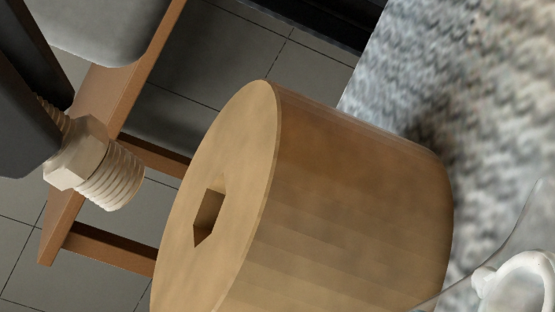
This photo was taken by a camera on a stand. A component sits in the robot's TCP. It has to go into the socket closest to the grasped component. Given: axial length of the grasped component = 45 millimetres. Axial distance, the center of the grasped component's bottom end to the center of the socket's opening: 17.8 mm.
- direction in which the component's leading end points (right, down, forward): [0.66, 0.56, 0.50]
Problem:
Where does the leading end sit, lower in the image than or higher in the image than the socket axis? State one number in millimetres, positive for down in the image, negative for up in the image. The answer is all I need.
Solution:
1.4
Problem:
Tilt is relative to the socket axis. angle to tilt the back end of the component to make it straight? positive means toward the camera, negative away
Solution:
-14°
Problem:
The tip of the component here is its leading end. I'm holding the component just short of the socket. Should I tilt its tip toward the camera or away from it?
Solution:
Toward the camera.
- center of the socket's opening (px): [209, 209]
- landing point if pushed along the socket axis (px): [199, 213]
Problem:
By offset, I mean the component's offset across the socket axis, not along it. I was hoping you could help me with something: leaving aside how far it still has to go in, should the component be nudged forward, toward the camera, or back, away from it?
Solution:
forward
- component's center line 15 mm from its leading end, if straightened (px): [60, 162]
